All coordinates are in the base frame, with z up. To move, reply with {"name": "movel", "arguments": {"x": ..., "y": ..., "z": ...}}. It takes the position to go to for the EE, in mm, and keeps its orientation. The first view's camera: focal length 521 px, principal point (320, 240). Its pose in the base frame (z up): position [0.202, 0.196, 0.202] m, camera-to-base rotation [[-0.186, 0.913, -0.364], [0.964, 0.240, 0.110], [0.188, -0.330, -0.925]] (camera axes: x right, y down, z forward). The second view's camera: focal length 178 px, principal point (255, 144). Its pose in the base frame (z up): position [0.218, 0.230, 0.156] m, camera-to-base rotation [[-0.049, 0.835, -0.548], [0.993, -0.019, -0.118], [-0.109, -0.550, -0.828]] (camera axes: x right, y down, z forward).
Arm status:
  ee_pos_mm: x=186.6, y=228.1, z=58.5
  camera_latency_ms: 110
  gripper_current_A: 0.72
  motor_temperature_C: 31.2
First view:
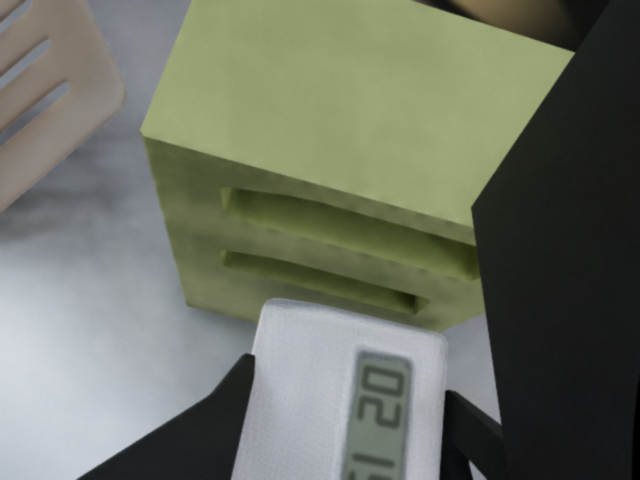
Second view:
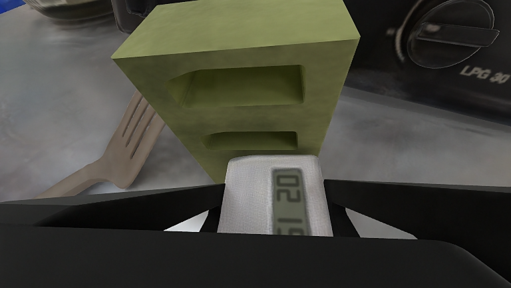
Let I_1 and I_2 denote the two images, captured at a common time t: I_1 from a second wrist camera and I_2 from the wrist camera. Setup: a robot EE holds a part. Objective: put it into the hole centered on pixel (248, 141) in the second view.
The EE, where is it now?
x=186.6, y=228.1, z=58.5

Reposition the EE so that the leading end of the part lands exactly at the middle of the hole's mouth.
{"name": "movel", "arguments": {"x": 182.9, "y": 214.9, "z": 74.7}}
